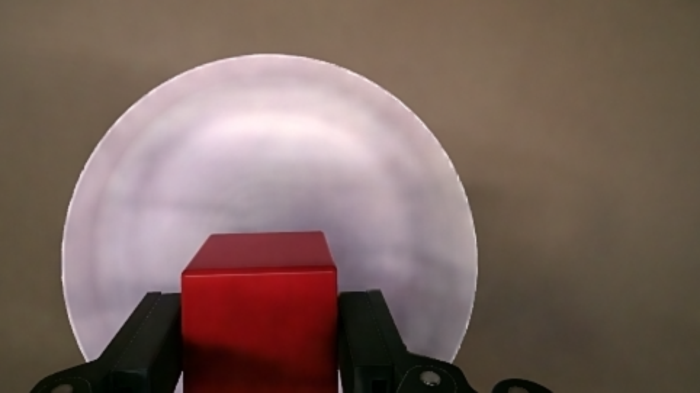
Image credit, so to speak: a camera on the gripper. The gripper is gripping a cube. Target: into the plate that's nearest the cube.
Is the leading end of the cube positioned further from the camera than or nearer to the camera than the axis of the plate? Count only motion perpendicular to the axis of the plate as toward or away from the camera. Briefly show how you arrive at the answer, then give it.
Leading end at [267, 289], plate at [267, 259]
Gap along the axis ≈ 8.9 mm
Pushed straight in, it lands at [269, 282]
Its miss has a component of 22.1 px further from the camera
Scale that way ≈ 2.24 px/mm
Offset = 22.1 / 2.24 = 9.9 mm
So: further

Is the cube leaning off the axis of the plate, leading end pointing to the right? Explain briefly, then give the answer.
Leading end at [267, 289]
30 mm back along its center line: [264, 320]
If it were straight, that would be at [259, 320]
The difference has a component of 4.4 px to the right
At about 2.8 px/mm, that's 4.4 / 2.8 = 1.6 mm
Its back end leans asin(1.6 / 30) = 3° that way, so its leading end points to the left
So: no
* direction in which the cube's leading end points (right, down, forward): [-0.05, 0.00, 1.00]
